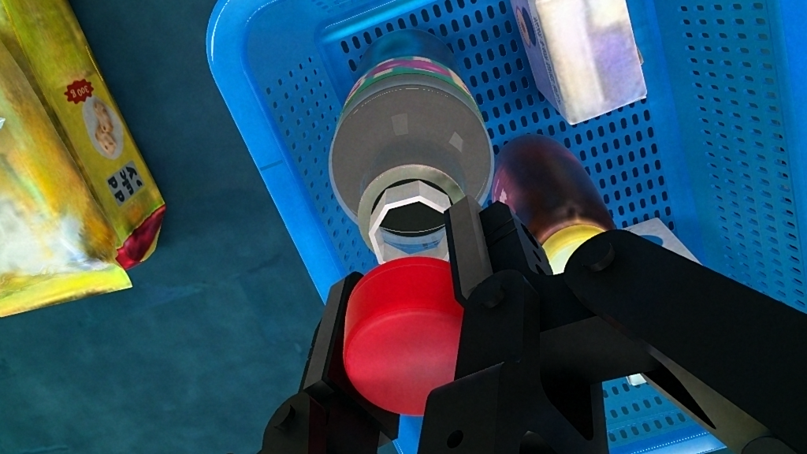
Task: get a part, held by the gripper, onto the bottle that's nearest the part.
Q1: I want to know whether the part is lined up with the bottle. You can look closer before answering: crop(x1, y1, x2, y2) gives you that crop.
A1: crop(240, 110, 570, 440)
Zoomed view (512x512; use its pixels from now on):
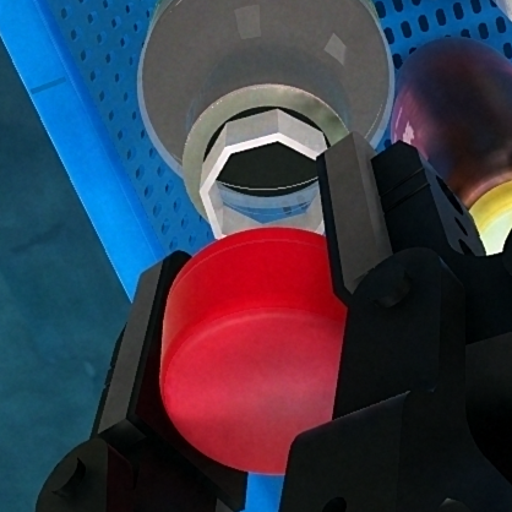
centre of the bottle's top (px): (270, 198)
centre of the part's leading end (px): (276, 318)
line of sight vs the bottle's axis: 25.1°
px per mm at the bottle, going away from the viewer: 5.1
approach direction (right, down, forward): [0.00, -0.41, 0.91]
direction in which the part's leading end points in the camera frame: [0.03, -0.51, 0.86]
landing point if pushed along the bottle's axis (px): (271, 190)

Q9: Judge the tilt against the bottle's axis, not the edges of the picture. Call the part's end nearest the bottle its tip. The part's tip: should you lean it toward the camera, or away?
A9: away

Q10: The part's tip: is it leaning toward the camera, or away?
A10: toward

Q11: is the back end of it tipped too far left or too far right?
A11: left

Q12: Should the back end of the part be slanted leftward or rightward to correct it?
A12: It should be slanted rightward.

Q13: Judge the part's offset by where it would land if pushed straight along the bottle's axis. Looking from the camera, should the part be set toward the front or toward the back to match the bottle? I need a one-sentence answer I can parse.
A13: It should be set toward the back.

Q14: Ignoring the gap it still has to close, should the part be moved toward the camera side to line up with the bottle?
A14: No
